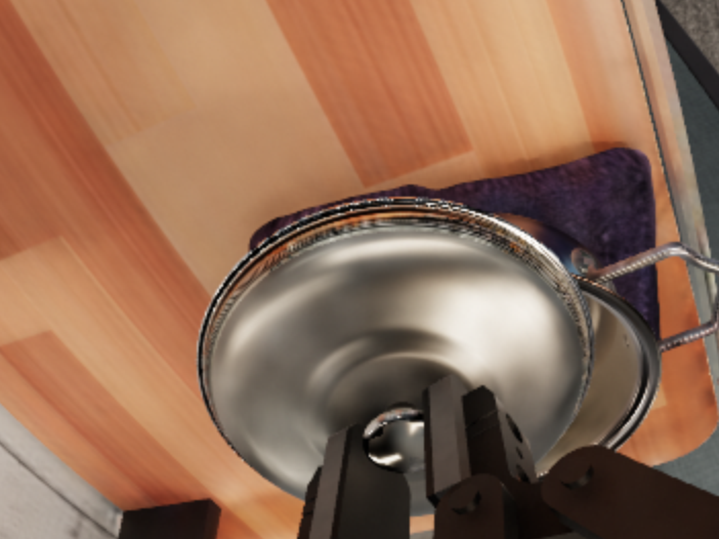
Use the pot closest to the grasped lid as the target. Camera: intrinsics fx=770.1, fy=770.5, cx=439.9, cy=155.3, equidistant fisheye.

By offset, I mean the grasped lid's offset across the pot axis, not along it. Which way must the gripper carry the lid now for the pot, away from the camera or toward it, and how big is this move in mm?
Away from the camera, 24.8 mm.
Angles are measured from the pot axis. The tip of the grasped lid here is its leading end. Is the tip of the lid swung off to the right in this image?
No.
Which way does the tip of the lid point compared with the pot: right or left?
Left
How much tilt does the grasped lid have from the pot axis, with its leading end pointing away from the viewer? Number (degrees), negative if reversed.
+11
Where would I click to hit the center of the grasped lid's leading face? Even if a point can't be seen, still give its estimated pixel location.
[398, 378]
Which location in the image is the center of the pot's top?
[474, 402]
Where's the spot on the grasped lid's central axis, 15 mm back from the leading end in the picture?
[402, 422]
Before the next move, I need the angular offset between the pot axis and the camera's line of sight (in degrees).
52°
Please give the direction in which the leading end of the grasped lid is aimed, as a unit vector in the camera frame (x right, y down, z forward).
[-0.10, -0.37, 0.92]
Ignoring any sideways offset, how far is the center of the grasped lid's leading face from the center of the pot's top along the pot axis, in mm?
10.9 mm
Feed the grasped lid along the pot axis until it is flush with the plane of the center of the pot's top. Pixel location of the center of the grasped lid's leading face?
[396, 343]
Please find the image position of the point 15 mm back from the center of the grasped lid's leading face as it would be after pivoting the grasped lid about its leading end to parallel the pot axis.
[400, 431]
